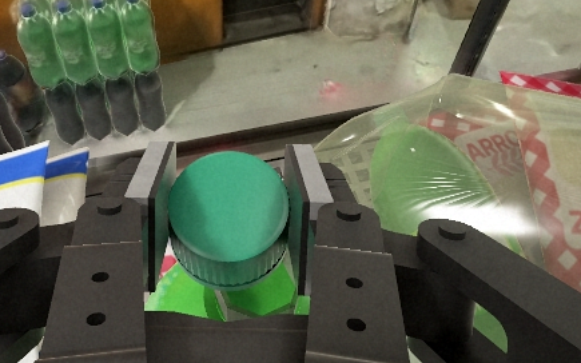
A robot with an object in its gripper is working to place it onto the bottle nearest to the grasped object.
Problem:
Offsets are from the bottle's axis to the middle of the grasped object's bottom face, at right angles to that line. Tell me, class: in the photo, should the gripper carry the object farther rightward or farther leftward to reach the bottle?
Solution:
It should carry it farther rightward.
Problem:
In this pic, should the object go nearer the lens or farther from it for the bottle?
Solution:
Nearer
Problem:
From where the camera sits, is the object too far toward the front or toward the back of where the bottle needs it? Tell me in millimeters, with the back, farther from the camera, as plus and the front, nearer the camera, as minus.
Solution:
+3.5 mm
